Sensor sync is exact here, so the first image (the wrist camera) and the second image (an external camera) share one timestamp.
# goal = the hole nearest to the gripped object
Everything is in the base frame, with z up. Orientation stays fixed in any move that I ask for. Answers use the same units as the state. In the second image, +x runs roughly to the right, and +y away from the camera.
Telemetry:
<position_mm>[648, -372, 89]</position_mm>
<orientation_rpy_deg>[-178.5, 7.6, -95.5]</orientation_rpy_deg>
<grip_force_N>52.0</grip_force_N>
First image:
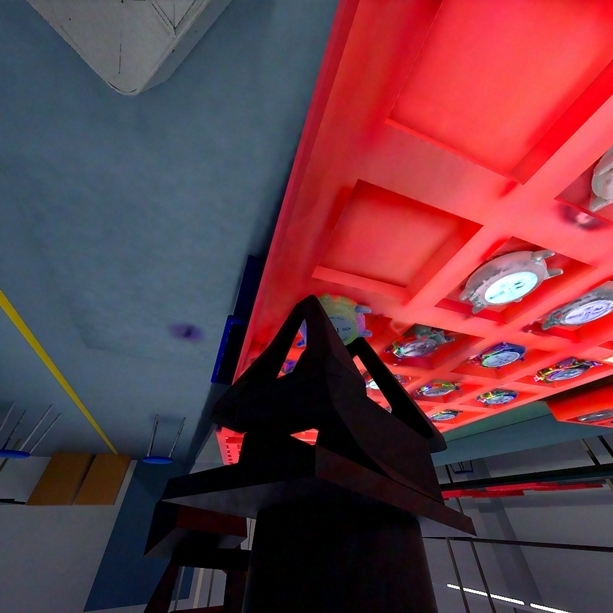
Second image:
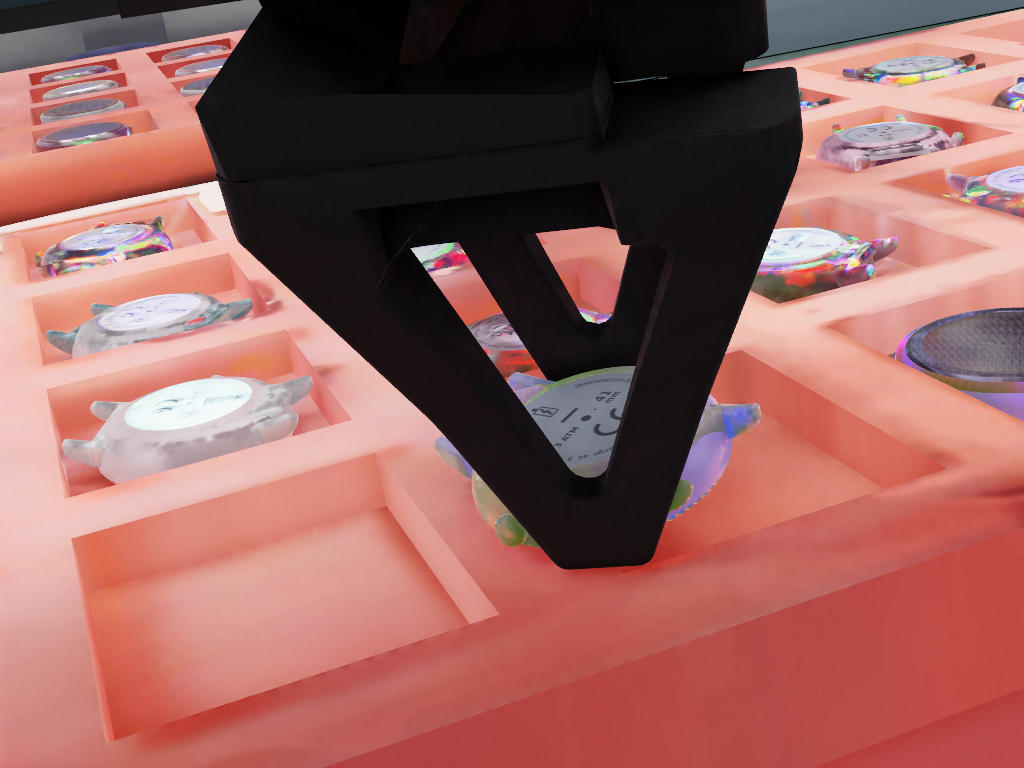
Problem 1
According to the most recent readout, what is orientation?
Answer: [-178.5, 7.6, -95.5]

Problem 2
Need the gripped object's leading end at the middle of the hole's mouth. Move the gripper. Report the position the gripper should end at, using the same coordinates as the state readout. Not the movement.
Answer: [663, -353, 84]

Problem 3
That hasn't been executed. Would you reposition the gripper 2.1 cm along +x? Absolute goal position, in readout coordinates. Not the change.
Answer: [669, -372, 89]
